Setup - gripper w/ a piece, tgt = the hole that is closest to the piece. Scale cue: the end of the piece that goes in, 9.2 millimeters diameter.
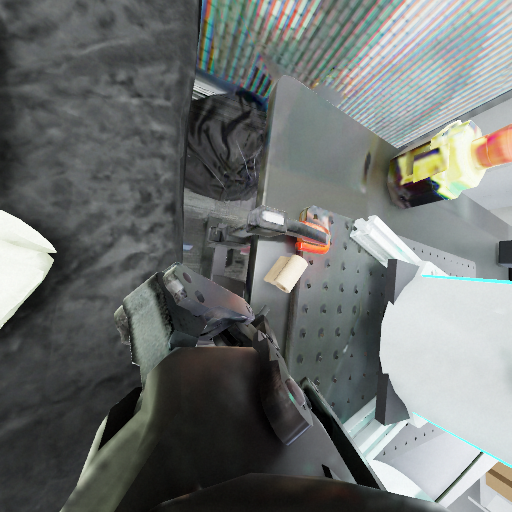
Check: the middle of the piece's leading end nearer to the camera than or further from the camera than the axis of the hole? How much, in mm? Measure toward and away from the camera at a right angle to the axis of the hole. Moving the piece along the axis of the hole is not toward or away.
Unclear from this view: somewhere between 6.0 mm nearer and 10.0 mm further. A closer look or another angle would help.
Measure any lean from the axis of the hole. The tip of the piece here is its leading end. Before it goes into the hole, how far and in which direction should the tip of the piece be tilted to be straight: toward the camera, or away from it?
9° toward the camera
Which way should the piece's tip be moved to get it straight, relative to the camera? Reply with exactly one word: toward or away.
toward
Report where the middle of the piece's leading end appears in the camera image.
(267, 306)
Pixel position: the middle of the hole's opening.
(281, 286)
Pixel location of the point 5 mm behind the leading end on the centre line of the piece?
(264, 311)
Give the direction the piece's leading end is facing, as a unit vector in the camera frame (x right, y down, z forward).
[0.60, -0.66, 0.45]
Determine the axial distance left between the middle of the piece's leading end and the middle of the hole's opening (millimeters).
22.1
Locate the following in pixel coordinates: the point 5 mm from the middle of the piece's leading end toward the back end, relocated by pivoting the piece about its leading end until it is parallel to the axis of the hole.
(264, 311)
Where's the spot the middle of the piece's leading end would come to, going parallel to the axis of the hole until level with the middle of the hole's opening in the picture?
(281, 287)
